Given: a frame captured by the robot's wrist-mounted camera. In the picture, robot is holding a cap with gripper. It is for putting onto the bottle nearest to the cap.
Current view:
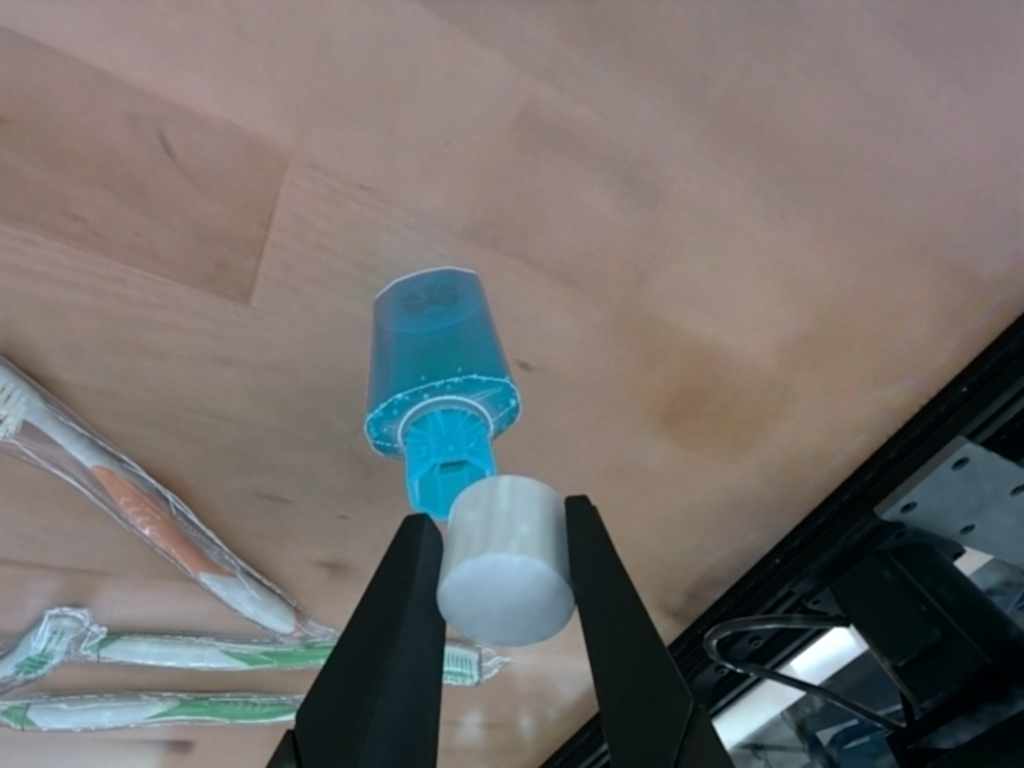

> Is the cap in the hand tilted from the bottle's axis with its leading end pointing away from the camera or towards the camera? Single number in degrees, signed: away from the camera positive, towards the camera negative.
7
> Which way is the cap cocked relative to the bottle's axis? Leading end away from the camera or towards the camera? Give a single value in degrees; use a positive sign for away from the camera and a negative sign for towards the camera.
7
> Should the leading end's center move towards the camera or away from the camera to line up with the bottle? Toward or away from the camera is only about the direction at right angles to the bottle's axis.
towards
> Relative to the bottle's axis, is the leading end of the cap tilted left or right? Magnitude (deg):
12° right
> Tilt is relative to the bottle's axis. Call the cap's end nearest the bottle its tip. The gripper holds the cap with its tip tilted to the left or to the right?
The tip is tilted to the right.
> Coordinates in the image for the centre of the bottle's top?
(453, 488)
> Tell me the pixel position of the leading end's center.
(510, 522)
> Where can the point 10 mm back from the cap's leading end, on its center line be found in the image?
(508, 564)
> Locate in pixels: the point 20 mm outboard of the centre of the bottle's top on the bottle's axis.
(464, 577)
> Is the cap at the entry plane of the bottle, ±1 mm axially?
no
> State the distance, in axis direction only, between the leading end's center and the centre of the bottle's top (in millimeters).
7.3
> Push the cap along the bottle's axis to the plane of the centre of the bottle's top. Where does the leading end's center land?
(504, 494)
